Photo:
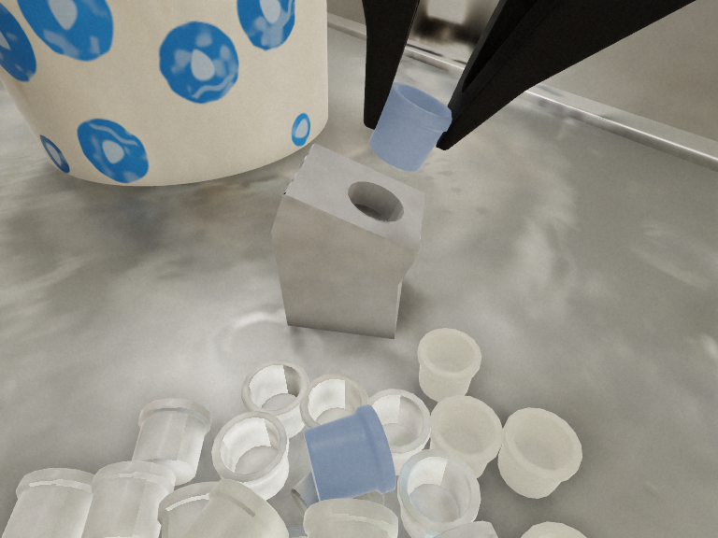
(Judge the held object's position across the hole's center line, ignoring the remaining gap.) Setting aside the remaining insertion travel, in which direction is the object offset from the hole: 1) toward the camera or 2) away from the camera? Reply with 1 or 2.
1

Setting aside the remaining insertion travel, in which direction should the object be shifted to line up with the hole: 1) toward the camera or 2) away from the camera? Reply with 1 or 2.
2

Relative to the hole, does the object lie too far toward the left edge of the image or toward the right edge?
It lies too far toward the left edge.

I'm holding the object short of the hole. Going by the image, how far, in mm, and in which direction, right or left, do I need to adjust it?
1.4 mm, right

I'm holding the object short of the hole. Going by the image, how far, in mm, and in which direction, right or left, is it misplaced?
1.4 mm, left

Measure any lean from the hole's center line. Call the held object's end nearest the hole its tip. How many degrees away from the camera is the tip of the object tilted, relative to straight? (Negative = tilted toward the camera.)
-5°
